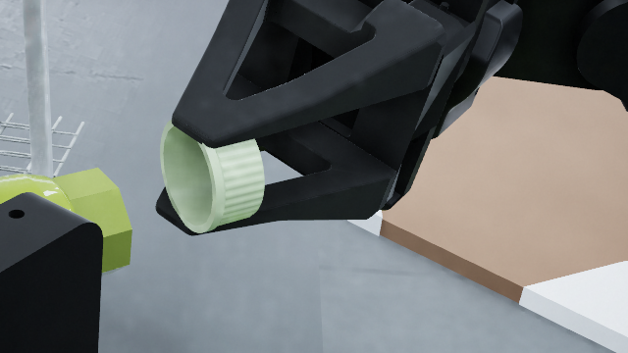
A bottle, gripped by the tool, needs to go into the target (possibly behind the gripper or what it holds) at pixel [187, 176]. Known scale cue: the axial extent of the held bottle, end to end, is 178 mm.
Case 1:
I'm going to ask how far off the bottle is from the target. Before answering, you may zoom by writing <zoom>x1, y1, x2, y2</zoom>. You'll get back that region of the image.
<zoom>20, 33, 340, 353</zoom>
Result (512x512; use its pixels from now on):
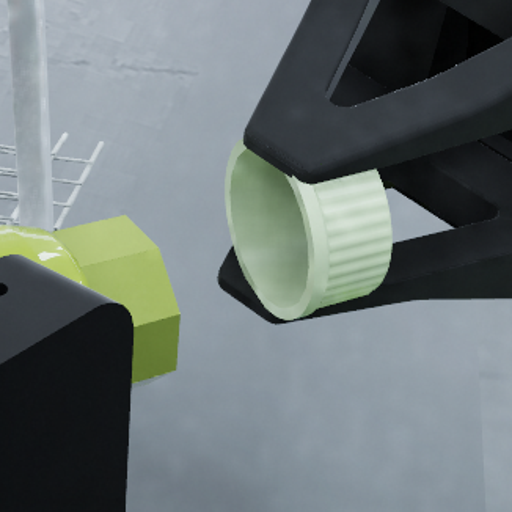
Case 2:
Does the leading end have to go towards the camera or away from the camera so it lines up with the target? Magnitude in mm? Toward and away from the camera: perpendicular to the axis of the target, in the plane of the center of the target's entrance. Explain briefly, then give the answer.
Leading end at (138, 299), target at (268, 228)
Gap along the axis ≈ 30.3 mm
Pushed straight in, it lands at (310, 253)
Its miss has a component of 34.0 px towards the camera
Scale that way ≈ 2.55 px/mm
Offset = 34.0 / 2.55 = 13.3 mm
Final answer: 13.3 mm away
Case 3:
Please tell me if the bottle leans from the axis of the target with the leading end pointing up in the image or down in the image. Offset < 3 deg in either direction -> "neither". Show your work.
Leading end at (138, 299)
10 mm back along its center line: (78, 315)
If it were straight, that would be at (76, 316)
The difference has a component of 0.0 px up in the image
At about 6.64 px/mm, that's 0.0 / 6.64 = 0.0 mm
Its rear end leans asin(0.0 / 10) = 0° that way
Final answer: neither
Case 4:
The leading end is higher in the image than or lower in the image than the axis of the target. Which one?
lower
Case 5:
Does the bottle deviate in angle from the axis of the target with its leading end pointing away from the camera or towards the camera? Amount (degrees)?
5 deg away
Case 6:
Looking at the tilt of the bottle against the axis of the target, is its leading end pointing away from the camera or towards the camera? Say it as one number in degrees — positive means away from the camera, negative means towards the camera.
5
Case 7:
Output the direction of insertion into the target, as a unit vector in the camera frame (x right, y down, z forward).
[0.82, -0.23, 0.52]
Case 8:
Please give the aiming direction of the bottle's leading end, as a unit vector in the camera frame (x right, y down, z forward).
[0.78, -0.22, 0.59]
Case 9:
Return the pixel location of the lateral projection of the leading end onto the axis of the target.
(101, 271)
